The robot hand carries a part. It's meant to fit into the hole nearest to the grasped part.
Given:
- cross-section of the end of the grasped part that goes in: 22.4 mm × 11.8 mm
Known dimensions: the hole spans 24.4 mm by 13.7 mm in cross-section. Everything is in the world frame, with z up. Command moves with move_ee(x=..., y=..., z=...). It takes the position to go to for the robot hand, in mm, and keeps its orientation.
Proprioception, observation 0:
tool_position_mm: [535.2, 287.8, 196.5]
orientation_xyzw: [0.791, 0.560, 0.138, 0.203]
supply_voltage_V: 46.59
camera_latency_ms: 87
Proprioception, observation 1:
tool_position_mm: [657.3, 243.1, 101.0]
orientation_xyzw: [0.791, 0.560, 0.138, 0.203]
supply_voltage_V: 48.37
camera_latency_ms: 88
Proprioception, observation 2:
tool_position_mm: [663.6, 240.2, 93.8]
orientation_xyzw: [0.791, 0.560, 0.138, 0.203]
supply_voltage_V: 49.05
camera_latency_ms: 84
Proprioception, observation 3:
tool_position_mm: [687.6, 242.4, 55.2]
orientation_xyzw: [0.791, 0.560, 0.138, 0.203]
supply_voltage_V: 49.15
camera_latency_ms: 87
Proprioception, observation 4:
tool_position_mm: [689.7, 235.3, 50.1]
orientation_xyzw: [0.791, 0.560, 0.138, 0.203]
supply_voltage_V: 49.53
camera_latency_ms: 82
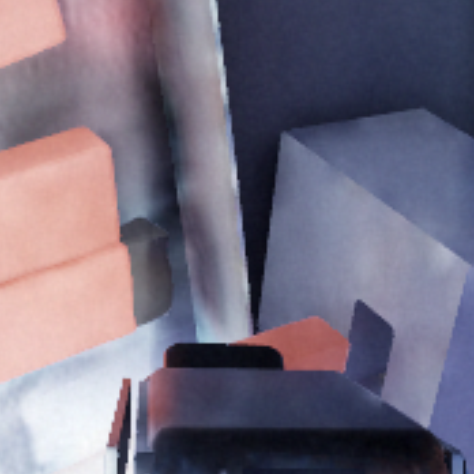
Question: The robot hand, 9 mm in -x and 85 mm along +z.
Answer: move_ee(x=680.7, y=235.3, z=135.1)

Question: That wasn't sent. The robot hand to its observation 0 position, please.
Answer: move_ee(x=535.2, y=287.8, z=196.5)
